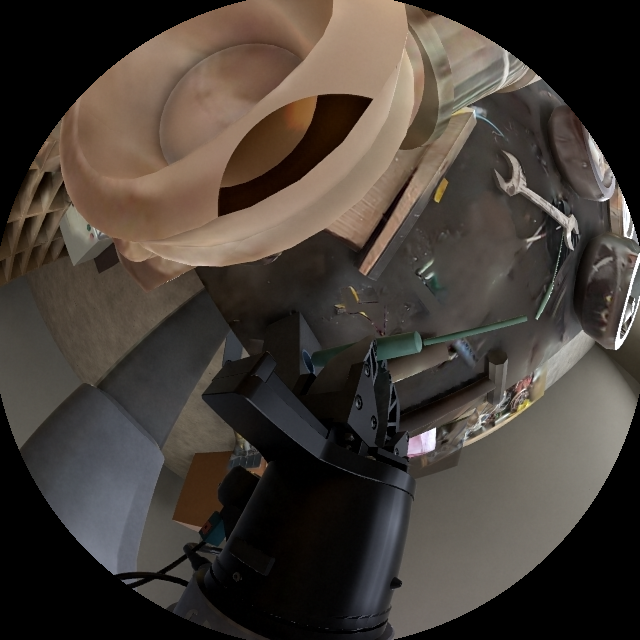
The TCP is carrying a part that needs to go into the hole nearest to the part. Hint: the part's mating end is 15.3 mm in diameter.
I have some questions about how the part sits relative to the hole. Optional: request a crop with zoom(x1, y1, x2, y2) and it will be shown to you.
zoom(260, 310, 360, 410)
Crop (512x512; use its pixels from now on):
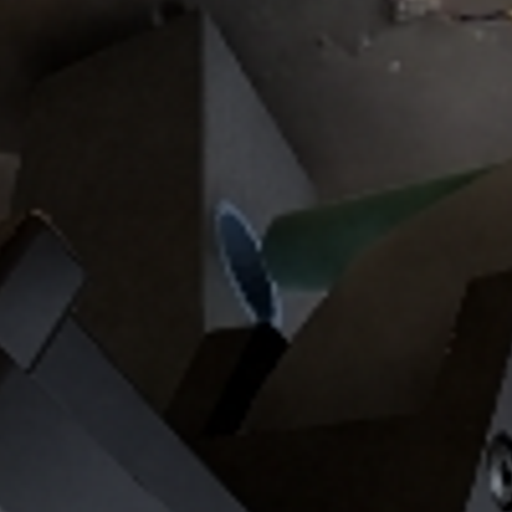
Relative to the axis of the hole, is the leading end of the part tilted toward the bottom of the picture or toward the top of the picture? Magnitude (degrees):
Up, 10°
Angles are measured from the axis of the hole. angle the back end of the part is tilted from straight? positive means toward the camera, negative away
+28°
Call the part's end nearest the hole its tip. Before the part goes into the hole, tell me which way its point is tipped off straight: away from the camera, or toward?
Away
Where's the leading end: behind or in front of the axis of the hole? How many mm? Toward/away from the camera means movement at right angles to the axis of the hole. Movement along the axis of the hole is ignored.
Hard to tell from this view: somewhere between 6.0 mm in front and 7.0 mm behind. I'd look again from closer, or from another side.
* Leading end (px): (276, 254)
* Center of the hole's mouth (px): (248, 267)
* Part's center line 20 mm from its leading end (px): (369, 240)
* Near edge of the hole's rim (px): (231, 273)
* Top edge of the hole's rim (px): (226, 211)
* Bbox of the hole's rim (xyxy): [220, 212, 275, 322]
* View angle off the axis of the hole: 73°
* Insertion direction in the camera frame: [-0.90, 0.39, 0.17]
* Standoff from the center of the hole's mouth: 5.2 mm
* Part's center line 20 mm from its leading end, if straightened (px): (385, 211)
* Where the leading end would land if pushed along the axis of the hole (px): (249, 265)
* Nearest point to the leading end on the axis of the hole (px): (276, 256)
